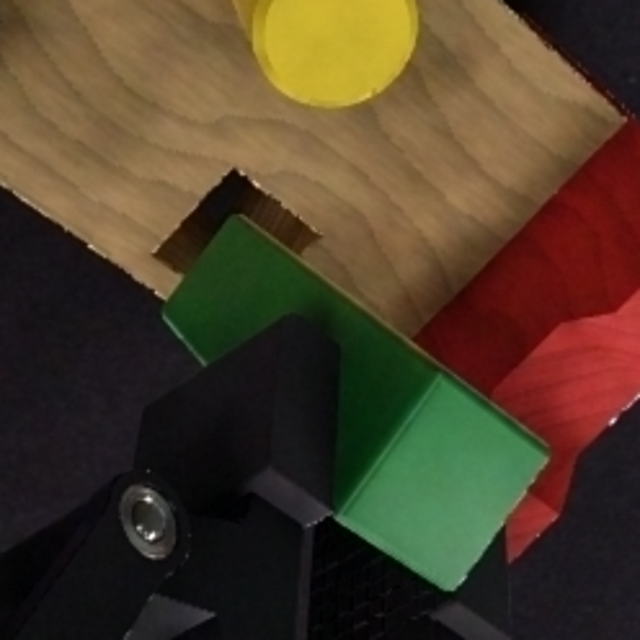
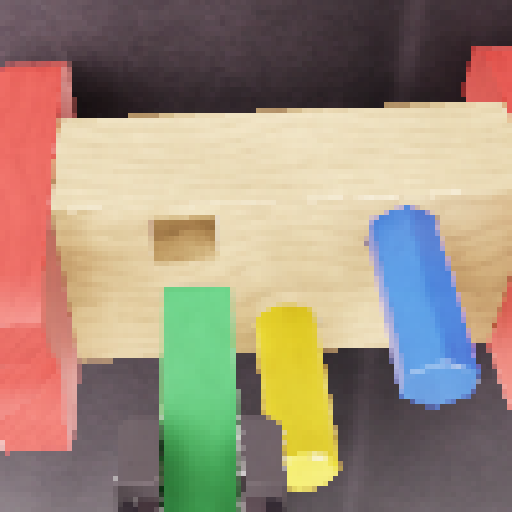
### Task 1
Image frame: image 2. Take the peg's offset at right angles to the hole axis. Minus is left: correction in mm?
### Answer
-2.4 mm
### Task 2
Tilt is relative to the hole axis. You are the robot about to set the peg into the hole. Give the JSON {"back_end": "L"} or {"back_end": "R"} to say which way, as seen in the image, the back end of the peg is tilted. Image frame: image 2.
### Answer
{"back_end": "L"}
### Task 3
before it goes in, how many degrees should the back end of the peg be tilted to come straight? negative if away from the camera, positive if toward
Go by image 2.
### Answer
+16°
